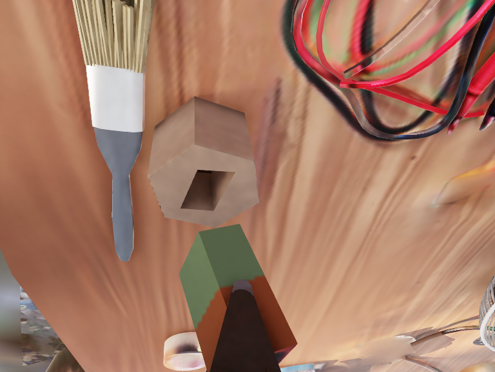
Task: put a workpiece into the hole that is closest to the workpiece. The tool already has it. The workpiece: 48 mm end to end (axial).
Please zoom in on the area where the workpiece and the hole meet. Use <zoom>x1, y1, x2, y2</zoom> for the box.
<zoom>70, 110, 320, 360</zoom>
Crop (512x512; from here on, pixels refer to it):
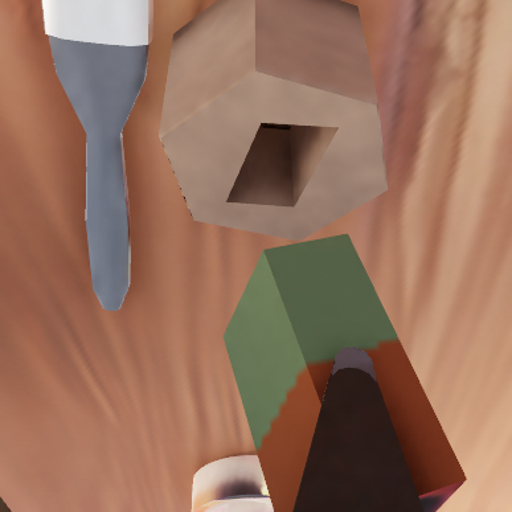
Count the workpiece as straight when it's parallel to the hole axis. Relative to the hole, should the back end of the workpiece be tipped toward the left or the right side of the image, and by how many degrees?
Toward the left side, 15.0 degrees
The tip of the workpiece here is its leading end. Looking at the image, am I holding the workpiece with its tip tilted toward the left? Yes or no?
Yes
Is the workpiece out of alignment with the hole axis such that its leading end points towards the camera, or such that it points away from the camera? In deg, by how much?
towards, 1.8°
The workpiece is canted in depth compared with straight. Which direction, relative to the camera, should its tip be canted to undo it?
Away from the camera
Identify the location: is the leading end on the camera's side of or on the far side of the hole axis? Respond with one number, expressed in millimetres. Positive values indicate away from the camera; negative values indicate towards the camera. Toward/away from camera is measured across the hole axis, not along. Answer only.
-1.9
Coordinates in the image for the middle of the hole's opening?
(280, 166)
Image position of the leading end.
(283, 286)
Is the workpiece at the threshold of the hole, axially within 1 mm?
no
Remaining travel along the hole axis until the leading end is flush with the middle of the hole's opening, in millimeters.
35.3 mm
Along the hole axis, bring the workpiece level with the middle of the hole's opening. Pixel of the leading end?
(278, 160)
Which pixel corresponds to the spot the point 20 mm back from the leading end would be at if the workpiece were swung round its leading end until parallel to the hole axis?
(287, 380)
